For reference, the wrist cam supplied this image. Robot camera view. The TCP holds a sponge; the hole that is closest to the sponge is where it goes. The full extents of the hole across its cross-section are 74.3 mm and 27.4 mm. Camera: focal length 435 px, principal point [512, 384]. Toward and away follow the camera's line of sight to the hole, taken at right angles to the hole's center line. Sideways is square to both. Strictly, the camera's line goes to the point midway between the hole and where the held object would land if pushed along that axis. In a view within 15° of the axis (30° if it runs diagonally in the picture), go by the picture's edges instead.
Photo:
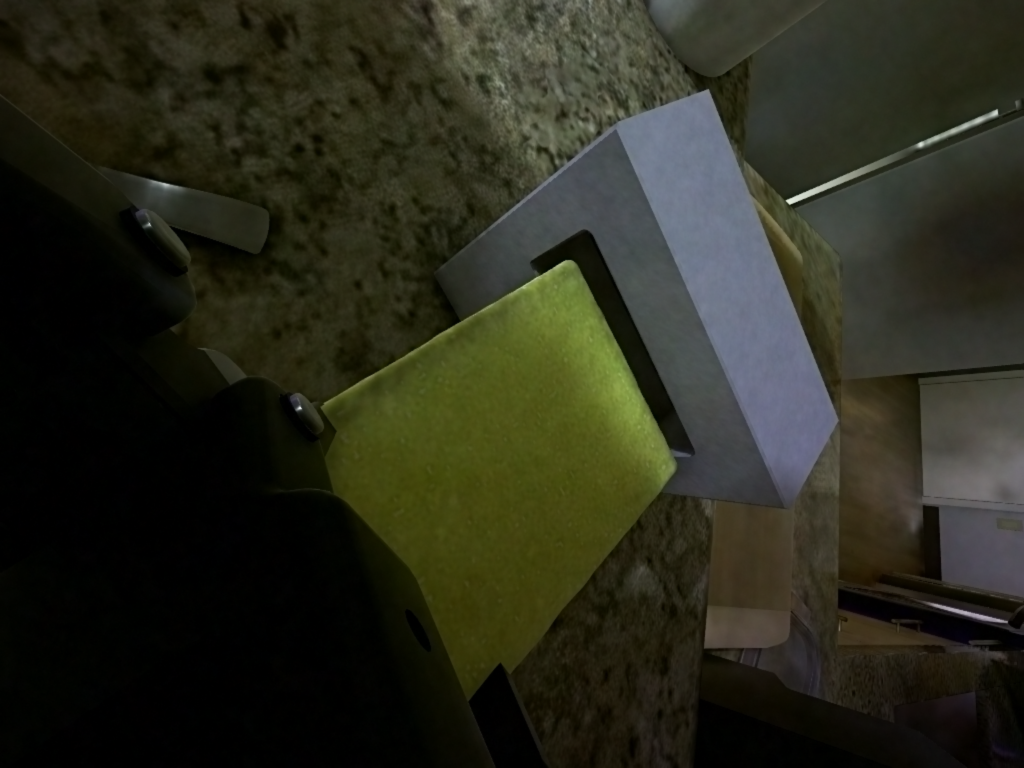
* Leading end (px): [605, 371]
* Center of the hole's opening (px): [611, 356]
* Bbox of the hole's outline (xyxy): [528, 226, 699, 457]
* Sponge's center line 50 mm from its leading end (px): [484, 475]
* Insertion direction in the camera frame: [0.69, -0.51, 0.51]
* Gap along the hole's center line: 6 mm
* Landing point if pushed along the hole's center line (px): [616, 362]
